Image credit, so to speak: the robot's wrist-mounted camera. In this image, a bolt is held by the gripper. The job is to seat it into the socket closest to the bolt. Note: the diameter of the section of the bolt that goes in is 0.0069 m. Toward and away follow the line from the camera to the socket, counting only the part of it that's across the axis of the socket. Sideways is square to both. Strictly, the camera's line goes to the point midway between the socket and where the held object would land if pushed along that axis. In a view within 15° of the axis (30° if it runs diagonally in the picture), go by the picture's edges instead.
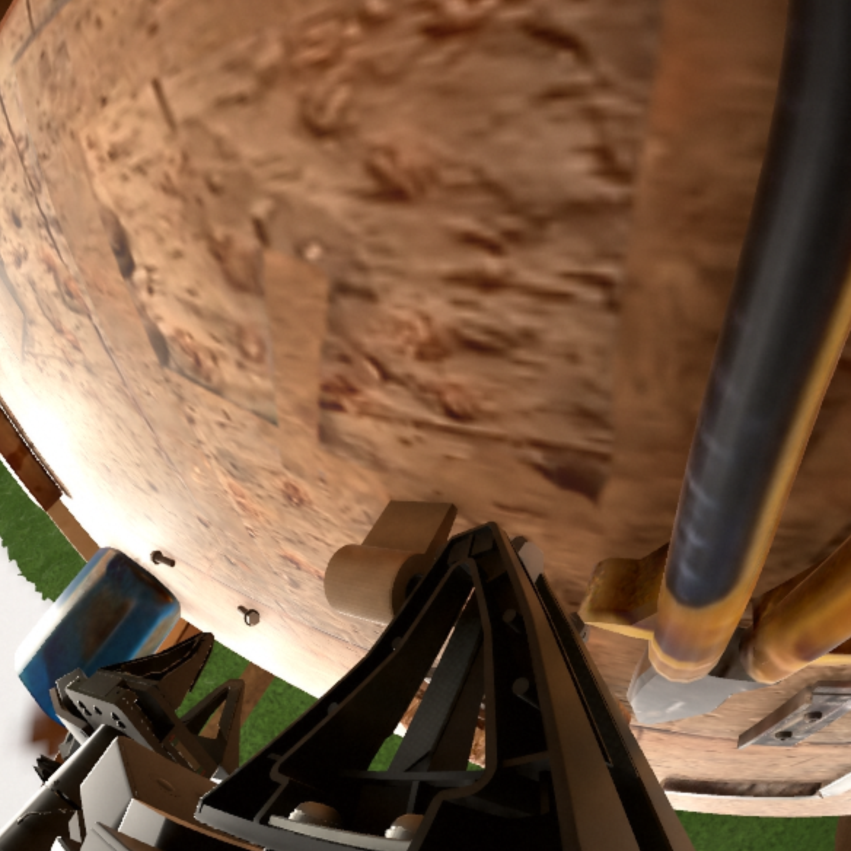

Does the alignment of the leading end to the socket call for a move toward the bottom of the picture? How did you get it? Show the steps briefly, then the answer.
Leading end at (441, 556), socket at (416, 592)
Gap along the axis ≈ 0.3 mm
Pushed straight in, it lands at (440, 556)
Its miss has a component of 38.6 px toward the top of the picture
Scale that way ≈ 4.01 px/mm
Offset = 38.6 / 4.01 = 9.6 mm
Answer: yes
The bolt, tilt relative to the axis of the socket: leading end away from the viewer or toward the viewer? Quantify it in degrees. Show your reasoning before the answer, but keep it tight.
If it were straight, the bolt would be seen about 57° from end-on
It's seen about 52° from end-on
Its rear end leans 57 - 52 = 5° toward the viewer, so its leading end points away from the viewer
Answer: 5° away
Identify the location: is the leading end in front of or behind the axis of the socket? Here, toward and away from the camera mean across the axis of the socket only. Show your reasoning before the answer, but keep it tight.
Leading end at (441, 556), socket at (416, 592)
Gap along the axis ≈ 0.3 mm
Pushed straight in, it lands at (440, 556)
Its miss has a component of 18.6 px away from the viewer
Scale that way ≈ 2.29 px/mm
Offset = 18.6 / 2.29 = 8.1 mm
Answer: behind
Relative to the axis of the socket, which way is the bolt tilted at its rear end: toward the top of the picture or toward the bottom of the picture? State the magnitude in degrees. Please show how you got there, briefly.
Leading end at (441, 556)
20 mm back along its center line: (510, 563)
If it were straight, that would be at (514, 563)
The difference has a component of 1.5 px toward the bottom of the picture
At about 4.3 px/mm, that's 1.5 / 4.3 = 0.3 mm
Its rear end leans asin(0.3 / 20) = 1° that way, so its leading end points toward the top of the picture
Answer: 1° down
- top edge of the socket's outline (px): (419, 574)
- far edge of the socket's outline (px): (426, 592)
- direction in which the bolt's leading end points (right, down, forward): [-0.76, 0.11, 0.64]
